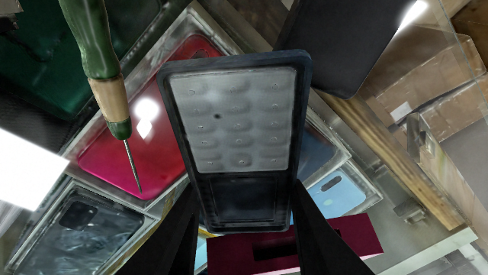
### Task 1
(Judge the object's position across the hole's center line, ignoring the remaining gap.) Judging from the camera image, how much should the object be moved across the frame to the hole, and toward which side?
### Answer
30.6 mm toward the right

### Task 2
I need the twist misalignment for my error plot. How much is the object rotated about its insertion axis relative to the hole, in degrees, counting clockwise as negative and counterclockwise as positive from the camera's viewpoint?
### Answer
-8°

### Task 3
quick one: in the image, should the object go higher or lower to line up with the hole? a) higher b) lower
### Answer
b

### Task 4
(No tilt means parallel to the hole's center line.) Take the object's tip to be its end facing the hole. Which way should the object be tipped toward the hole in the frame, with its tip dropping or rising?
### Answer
rising

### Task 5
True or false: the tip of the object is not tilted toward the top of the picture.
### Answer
True
